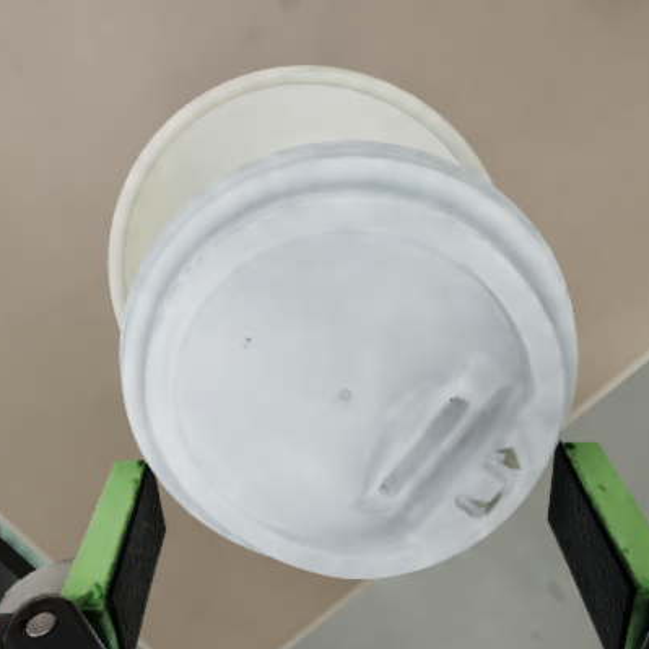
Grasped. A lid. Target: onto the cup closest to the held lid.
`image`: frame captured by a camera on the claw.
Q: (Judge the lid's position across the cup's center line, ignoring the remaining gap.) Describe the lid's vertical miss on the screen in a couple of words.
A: Too far down
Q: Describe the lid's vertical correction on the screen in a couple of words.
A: Move it up
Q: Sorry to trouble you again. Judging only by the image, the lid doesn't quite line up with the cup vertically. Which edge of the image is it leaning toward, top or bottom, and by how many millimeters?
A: Bottom, 17.0 mm
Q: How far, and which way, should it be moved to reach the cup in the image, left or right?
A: 8.1 mm left
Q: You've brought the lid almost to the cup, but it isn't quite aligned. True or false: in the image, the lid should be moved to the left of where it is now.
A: True
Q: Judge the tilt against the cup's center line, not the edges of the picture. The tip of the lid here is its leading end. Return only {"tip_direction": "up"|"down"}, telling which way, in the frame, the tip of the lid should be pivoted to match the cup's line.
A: {"tip_direction": "down"}
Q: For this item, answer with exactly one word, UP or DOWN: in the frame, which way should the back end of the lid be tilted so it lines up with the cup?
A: UP
